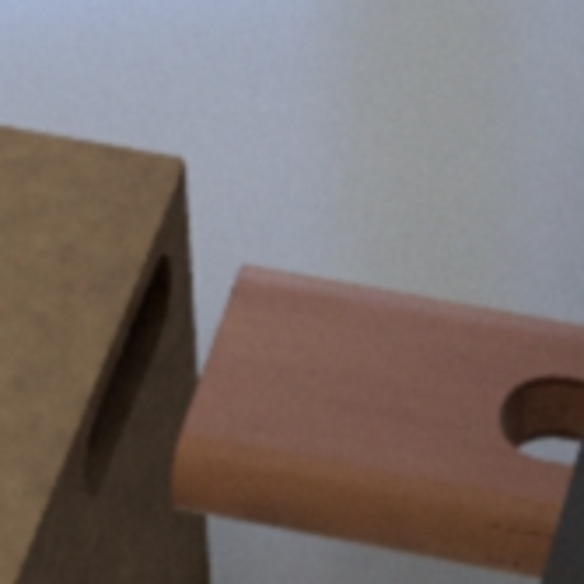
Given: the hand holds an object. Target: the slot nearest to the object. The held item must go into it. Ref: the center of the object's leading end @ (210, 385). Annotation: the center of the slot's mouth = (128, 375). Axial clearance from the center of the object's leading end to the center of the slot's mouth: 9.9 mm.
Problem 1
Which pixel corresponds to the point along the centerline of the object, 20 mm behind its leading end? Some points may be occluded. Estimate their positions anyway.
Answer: (407, 422)
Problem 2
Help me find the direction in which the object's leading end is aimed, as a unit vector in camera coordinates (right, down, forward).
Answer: [-0.95, -0.18, 0.25]
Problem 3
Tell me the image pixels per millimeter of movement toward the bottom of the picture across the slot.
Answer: 9.9
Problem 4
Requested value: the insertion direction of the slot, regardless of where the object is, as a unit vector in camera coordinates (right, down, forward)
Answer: [-0.95, -0.18, 0.26]
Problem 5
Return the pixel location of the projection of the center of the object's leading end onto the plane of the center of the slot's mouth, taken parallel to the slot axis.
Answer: (114, 366)
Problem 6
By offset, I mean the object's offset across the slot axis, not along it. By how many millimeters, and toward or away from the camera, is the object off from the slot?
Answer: 6 mm toward the camera.
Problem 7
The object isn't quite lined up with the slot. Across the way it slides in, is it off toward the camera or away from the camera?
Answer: toward
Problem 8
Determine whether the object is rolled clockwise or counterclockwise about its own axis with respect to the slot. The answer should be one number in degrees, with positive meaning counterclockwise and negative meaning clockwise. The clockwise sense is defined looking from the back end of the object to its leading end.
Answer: 2
